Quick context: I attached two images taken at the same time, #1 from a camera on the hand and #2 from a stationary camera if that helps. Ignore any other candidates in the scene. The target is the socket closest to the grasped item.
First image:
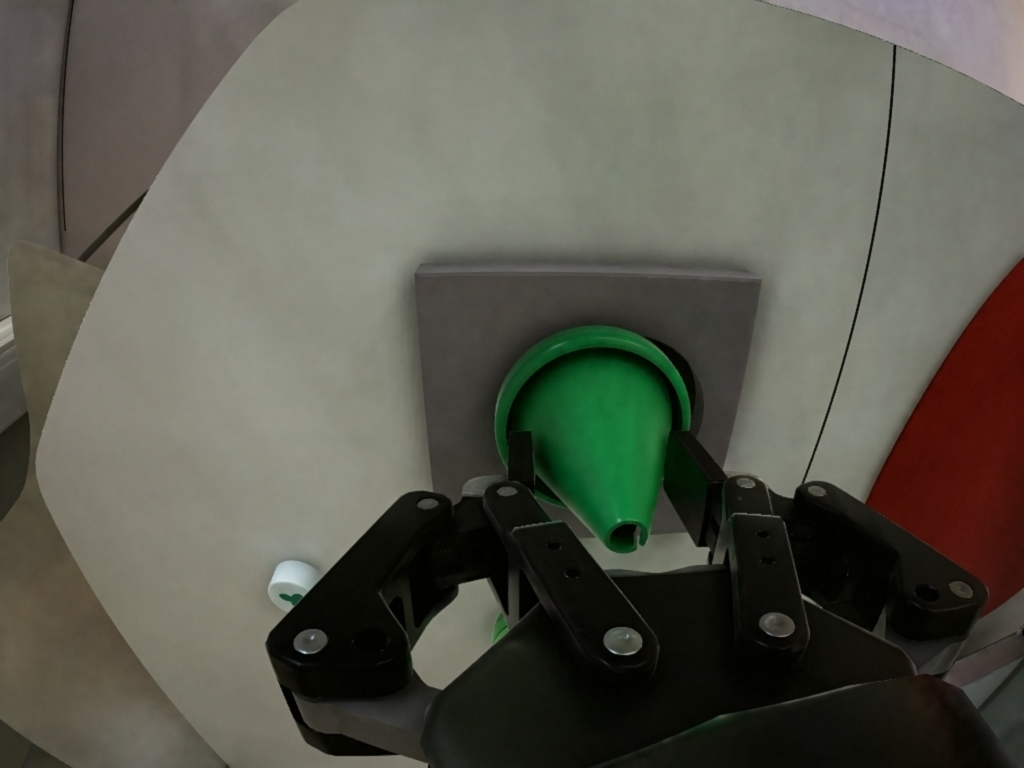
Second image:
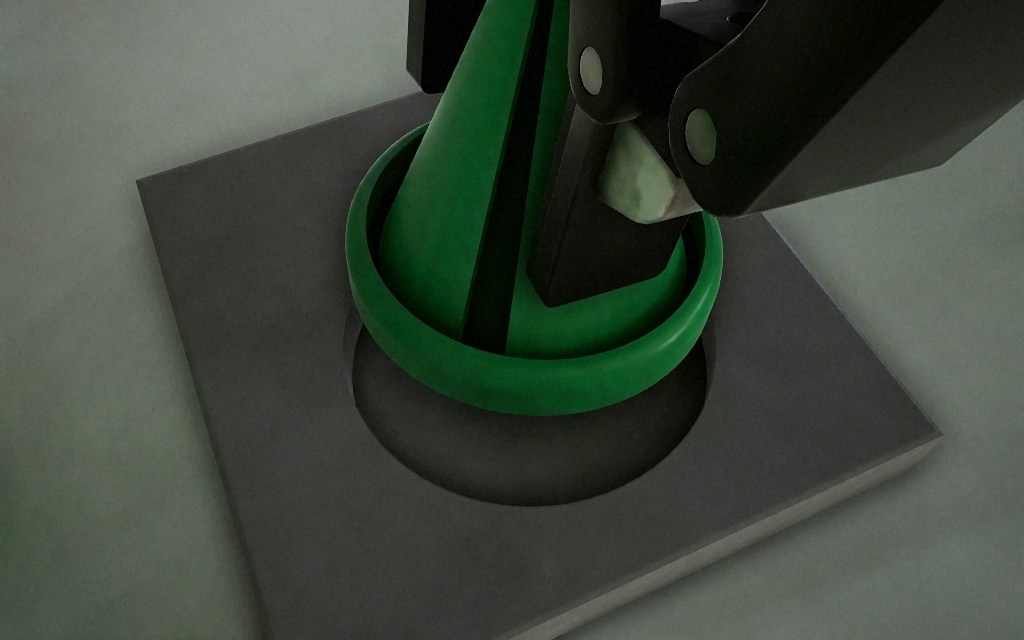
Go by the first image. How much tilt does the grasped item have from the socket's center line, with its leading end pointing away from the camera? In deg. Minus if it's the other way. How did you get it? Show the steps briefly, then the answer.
If it were straight, the grasped item would be seen about 32° from end-on
It's seen about 28° from end-on
Its rear end leans 32 - 28 = 4° towards the camera, so its leading end points away from the camera
Answer: 4
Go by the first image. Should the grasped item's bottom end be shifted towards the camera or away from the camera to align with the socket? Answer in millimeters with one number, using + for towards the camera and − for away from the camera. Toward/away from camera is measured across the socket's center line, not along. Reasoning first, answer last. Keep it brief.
The first image: leading end at [591, 417], socket at [615, 421]
The second image: leading end at [532, 259], socket at [529, 330]
Let g be the gap along the axis, d the offset away from the first image's camera, and s the offset to the right in the first image
s ≈ -8.2 mm
In the first image it looks -4.1 mm out along the axis: 0.55 g + 0.84 d + 0.03 s = -4.1
In the second image it looks 13.7 mm out along the axis: 0.55 g - 0.59 d - 0.6 s = 13.7
Solving: g = 6.5 mm, d = -8.8 mm
Answer: -8.8
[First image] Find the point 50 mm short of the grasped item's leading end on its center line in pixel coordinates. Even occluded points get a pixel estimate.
[615, 496]
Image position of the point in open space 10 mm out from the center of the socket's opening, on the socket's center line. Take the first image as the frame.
[620, 435]
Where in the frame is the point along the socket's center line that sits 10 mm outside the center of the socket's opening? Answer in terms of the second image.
[529, 300]
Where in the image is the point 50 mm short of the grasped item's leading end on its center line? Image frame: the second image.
[556, 40]
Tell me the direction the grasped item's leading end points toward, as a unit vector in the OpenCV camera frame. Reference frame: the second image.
[-0.05, 0.59, 0.81]
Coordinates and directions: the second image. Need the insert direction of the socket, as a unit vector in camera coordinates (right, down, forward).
[0.01, 0.56, 0.83]
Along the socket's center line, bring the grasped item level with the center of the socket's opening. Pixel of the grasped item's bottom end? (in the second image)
[532, 279]
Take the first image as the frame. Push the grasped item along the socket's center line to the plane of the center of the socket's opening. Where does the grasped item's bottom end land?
[589, 408]
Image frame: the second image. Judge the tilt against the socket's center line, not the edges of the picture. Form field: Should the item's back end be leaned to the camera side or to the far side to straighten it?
The back end should be leaned 3° to the camera side.
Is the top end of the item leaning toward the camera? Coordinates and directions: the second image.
No
